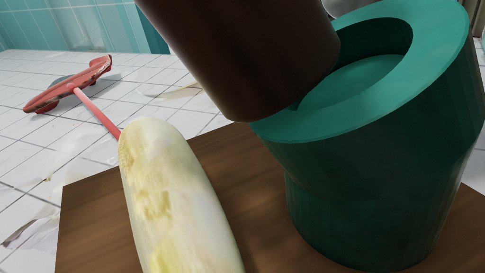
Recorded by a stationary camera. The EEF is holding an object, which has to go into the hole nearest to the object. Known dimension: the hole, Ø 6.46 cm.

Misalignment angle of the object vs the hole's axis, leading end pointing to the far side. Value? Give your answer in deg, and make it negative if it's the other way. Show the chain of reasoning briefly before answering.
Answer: If it were straight, the object would be seen about 65° from end-on
It's seen about 71° from end-on
Its rear end leans 71 - 65 = 6° to the far side, so its leading end points to the near side
=> -6

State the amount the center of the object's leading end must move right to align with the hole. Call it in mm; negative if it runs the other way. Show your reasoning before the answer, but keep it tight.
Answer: Leading end at (280, 81), hole at (334, 61)
Gap along the axis ≈ 4.9 mm
Pushed straight in, it lands at (285, 89)
Its miss has a component of 56.3 px left
Scale that way ≈ 2.18 px/mm
Offset = 56.3 / 2.18 = 25.8 mm
=> 25.8

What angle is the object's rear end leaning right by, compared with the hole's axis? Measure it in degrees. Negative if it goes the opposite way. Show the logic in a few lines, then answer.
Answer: Leading end at (280, 81)
30 mm back along its center line: (246, 28)
If it were straight, that would be at (246, 29)
The difference has a component of 0.3 px left
At about 2.3 px/mm, that's 0.3 / 2.3 = 0.1 mm
Its rear end leans asin(0.1 / 30) = 0° that way
=> 0

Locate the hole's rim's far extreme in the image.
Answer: (317, 41)

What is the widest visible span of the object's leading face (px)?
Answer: 132 px

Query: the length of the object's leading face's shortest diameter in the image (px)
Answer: 43 px

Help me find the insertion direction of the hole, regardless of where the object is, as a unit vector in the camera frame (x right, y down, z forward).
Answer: [0.56, 0.67, 0.48]
